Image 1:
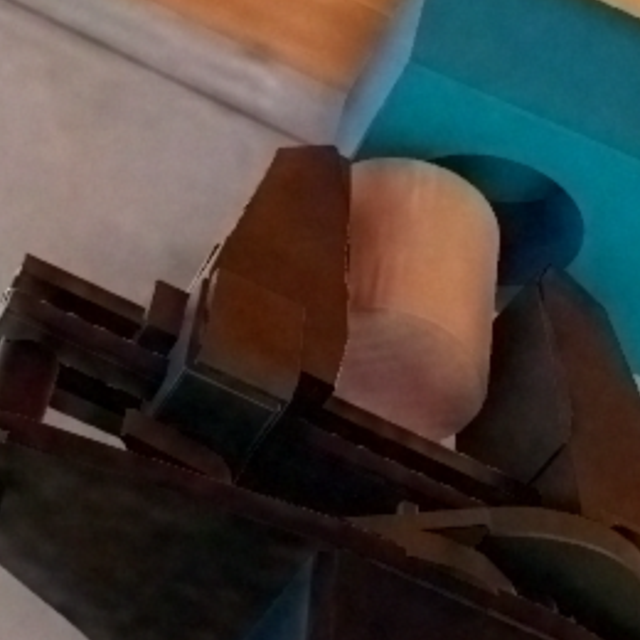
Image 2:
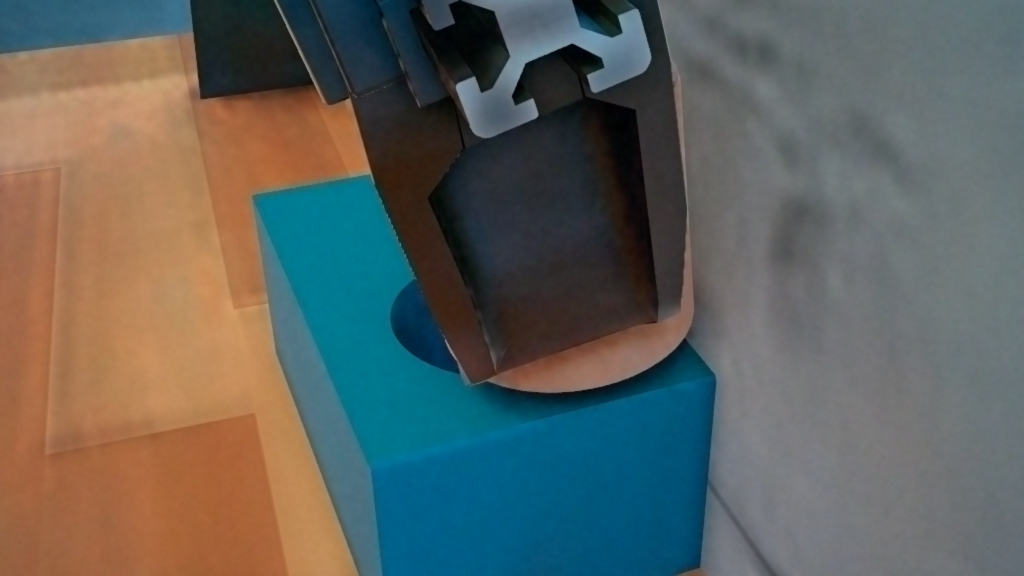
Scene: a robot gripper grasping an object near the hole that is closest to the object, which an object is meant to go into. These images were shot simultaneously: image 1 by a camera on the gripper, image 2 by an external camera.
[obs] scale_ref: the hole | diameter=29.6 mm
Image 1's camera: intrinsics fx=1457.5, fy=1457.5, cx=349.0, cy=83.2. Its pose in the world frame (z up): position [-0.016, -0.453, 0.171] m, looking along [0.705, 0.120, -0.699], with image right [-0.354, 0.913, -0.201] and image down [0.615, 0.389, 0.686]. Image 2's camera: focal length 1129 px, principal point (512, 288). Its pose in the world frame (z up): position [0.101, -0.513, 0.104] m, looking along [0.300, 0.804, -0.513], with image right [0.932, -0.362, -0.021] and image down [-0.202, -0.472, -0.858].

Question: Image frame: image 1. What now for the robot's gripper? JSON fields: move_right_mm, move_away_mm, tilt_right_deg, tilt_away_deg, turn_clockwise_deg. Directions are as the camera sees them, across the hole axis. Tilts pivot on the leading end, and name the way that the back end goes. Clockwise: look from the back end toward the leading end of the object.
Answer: {"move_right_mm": 11.7, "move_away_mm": 0.3, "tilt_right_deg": -3, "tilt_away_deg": 6, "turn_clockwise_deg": 0}
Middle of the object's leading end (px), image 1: (401, 228)
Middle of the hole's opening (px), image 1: (484, 223)
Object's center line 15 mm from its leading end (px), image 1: (390, 304)
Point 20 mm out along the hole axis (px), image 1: (464, 331)
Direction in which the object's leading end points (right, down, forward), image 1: [0.14, -0.62, 0.77]
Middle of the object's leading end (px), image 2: (568, 318)
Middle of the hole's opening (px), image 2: (509, 309)
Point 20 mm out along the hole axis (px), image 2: (505, 162)
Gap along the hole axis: 4.6 mm
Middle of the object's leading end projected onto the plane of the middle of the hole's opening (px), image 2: (568, 351)
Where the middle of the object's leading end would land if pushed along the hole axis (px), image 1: (407, 205)
